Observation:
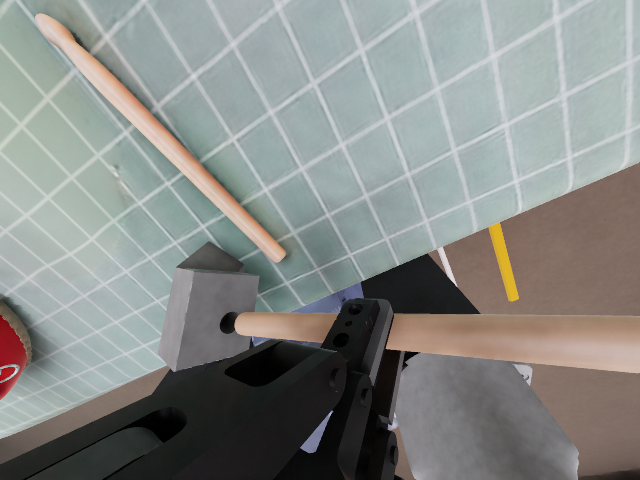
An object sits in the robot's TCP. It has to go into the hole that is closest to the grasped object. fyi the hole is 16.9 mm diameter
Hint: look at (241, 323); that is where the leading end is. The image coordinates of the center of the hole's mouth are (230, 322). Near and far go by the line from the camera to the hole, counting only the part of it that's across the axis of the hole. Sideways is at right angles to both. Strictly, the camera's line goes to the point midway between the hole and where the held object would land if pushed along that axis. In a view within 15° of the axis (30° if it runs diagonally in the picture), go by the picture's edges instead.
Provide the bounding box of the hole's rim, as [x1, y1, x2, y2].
[219, 311, 240, 333]
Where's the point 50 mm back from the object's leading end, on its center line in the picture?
(294, 326)
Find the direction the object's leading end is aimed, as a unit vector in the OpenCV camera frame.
[-0.84, 0.17, 0.51]
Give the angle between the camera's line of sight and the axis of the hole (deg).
33 degrees
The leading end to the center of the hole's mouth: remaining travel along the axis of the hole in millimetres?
17 mm
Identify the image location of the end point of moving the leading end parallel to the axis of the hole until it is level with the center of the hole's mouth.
(230, 318)
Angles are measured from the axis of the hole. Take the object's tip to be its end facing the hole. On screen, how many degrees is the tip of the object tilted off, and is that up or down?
12°, down
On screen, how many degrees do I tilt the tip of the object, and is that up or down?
12°, up
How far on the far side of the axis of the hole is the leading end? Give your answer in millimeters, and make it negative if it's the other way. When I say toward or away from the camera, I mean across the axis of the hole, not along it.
-2
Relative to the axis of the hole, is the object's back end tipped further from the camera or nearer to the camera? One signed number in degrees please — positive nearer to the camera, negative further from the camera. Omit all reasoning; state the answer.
-1
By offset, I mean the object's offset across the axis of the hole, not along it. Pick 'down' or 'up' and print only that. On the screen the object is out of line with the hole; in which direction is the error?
up
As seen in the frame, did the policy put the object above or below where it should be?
Above
